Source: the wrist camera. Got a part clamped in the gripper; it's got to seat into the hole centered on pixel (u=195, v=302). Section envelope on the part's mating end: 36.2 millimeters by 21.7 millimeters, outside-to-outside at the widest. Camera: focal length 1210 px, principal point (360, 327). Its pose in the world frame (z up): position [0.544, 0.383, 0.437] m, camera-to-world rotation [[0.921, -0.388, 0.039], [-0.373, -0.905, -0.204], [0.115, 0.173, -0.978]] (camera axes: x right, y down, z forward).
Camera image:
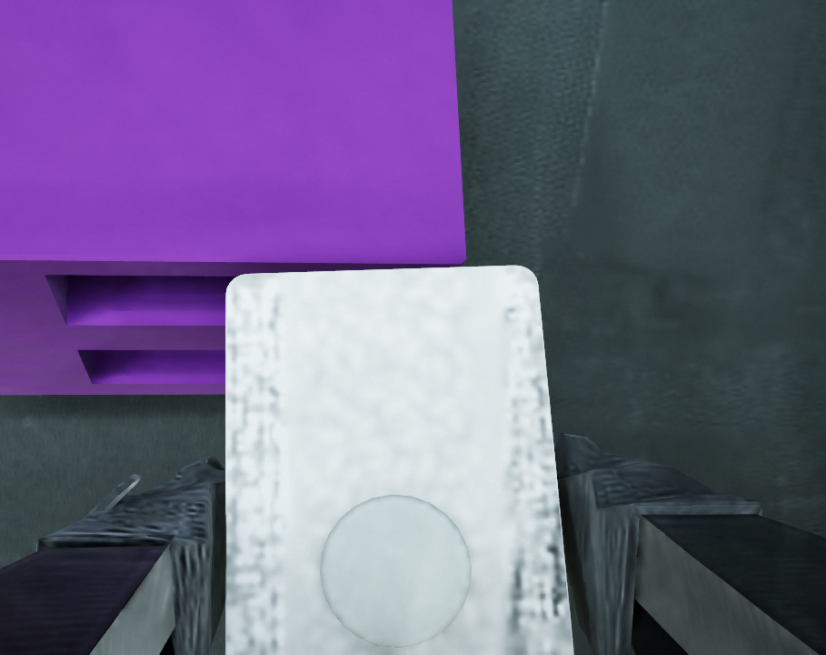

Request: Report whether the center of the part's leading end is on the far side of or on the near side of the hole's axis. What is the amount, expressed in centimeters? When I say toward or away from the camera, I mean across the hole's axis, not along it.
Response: 1.34 cm to the near side
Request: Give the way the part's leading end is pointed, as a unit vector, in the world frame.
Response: [0.35, 0.78, -0.52]
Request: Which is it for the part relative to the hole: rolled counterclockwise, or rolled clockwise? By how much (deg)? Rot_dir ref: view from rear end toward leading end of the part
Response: 7 degrees counterclockwise
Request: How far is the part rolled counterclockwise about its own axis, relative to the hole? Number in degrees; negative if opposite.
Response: 7
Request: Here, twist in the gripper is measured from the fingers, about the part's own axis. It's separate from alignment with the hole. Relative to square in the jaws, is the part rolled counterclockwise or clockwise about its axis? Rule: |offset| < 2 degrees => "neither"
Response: neither
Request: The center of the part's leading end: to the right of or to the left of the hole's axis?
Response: Right
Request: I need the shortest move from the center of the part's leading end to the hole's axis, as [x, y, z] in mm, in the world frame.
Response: [-23.8, 3.2, -13.2]
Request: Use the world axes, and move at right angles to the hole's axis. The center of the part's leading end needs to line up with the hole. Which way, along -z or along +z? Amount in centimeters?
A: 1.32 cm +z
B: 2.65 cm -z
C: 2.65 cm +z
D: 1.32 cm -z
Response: D
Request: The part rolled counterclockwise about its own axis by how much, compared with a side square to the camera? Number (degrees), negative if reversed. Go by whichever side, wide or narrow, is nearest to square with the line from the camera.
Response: -1
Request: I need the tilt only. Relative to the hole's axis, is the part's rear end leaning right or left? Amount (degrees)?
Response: 0 degrees
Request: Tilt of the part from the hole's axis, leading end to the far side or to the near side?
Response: Far side
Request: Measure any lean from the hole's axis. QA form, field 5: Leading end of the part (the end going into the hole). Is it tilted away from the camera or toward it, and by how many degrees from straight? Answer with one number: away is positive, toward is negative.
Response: 5°
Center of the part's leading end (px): (380, 304)
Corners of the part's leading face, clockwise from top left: (227, 274), (534, 264), (513, 331), (245, 340)
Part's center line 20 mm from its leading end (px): (386, 460)
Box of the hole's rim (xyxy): [44, 274, 339, 326]
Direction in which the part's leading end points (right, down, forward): [-0.03, -0.93, 0.36]
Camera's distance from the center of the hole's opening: 16.5 cm
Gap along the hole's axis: 0.47 cm
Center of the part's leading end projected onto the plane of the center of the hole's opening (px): (379, 268)
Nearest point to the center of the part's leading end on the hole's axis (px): (195, 336)
